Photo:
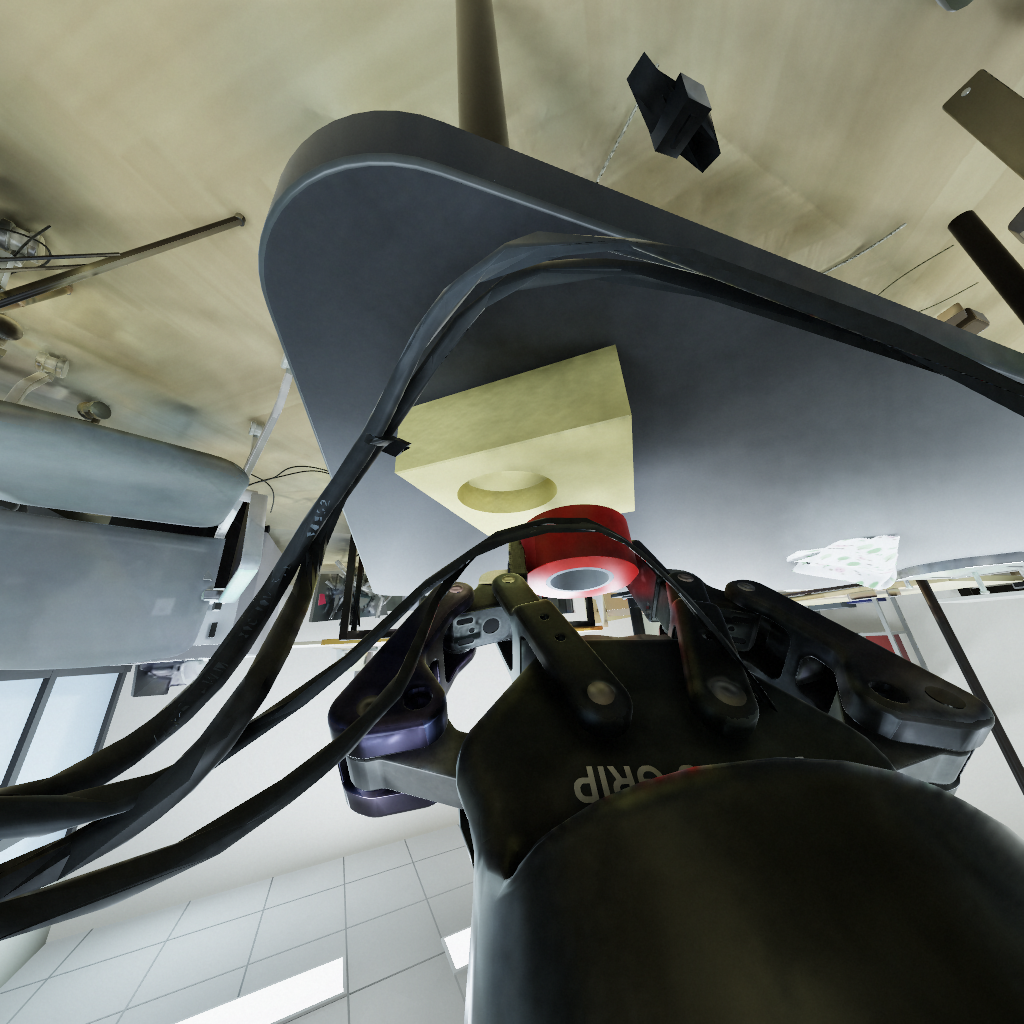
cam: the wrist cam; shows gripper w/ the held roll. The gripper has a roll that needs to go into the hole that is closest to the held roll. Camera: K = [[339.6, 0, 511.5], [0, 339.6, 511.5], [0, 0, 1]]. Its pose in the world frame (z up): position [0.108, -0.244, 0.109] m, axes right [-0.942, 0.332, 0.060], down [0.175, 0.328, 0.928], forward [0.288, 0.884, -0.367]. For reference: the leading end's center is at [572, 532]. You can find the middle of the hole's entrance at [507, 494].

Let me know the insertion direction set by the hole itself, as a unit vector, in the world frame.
[0.00, 0.00, -1.00]
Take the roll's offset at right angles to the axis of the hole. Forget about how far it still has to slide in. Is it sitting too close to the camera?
Yes
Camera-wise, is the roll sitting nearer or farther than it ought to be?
nearer
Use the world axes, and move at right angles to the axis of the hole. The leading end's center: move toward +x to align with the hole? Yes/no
Yes
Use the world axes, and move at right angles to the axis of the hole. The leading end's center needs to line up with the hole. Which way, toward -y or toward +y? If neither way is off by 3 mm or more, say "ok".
-y
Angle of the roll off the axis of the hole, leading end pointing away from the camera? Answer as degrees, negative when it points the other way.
11
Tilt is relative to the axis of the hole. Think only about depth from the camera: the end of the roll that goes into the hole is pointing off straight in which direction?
Away from the camera
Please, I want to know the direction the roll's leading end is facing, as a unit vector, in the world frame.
[0.03, 0.18, -0.98]
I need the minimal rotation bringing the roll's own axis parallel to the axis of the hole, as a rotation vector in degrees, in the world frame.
[-11, 2, 0]
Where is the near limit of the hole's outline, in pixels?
[500, 471]
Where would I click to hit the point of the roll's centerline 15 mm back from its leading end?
[576, 561]
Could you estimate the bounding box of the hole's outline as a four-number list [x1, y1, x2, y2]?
[457, 471, 557, 513]
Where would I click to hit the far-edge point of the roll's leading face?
[570, 554]
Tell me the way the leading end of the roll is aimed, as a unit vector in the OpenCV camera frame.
[-0.03, -0.85, 0.53]
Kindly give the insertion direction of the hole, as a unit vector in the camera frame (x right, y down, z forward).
[-0.06, -0.93, 0.37]
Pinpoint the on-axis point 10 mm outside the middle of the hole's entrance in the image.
[508, 512]
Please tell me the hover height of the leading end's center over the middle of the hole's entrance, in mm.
24.9 mm
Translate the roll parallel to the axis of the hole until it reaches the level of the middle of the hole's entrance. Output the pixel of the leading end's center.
[566, 486]
